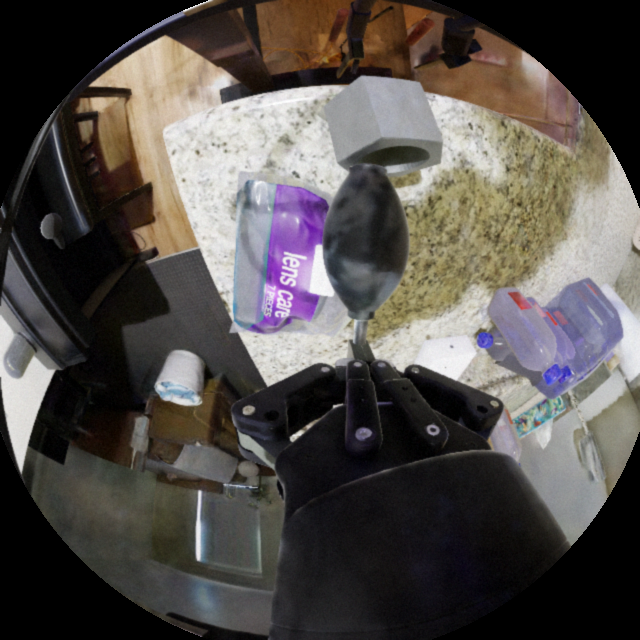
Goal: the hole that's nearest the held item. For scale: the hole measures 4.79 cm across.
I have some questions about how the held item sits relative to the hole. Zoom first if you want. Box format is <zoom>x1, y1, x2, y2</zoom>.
<zoom>180, 70, 530, 420</zoom>
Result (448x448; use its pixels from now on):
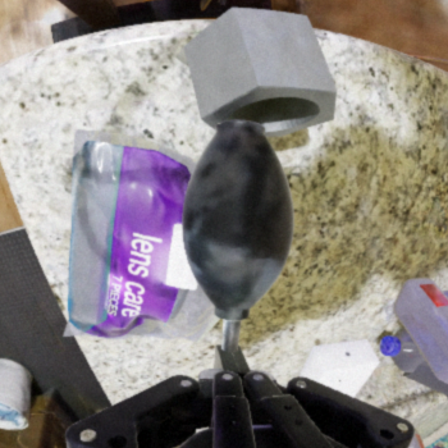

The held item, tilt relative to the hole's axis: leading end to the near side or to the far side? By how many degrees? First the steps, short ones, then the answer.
If it were straight, the held item would be seen about 70° from end-on
It's seen about 73° from end-on
Its tail end leans 73 - 70 = 3° to the far side, so its leading end points to the near side
Final answer: Near side, 3 deg

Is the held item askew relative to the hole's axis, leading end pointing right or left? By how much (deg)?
Right, 12 deg

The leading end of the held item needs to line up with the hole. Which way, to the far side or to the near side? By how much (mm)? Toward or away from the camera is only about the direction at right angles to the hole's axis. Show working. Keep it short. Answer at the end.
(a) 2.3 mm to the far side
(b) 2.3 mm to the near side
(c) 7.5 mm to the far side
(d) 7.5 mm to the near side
Leading end at (240, 126), hole at (273, 116)
Gap along the axis ≈ 5.1 mm
Pushed straight in, it lands at (237, 117)
Its miss has a component of 5.3 px to the near side
Scale that way ≈ 0.71 px/mm
Offset = 5.3 / 0.71 = 7.5 mm
Final answer: c

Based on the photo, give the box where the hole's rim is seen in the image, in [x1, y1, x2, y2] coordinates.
[226, 97, 319, 132]

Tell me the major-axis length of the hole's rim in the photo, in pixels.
94 px

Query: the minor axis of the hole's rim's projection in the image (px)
33 px

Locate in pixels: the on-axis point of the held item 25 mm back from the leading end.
(239, 175)

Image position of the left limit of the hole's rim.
(227, 124)

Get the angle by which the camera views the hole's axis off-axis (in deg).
69 deg

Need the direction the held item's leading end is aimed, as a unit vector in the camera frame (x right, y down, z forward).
[0.01, -0.94, -0.34]

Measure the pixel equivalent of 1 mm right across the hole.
2.0

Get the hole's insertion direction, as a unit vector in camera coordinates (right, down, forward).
[-0.17, -0.95, -0.25]

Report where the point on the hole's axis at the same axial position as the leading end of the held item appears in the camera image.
(275, 125)

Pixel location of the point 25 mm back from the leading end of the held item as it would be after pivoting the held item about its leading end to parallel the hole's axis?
(250, 174)
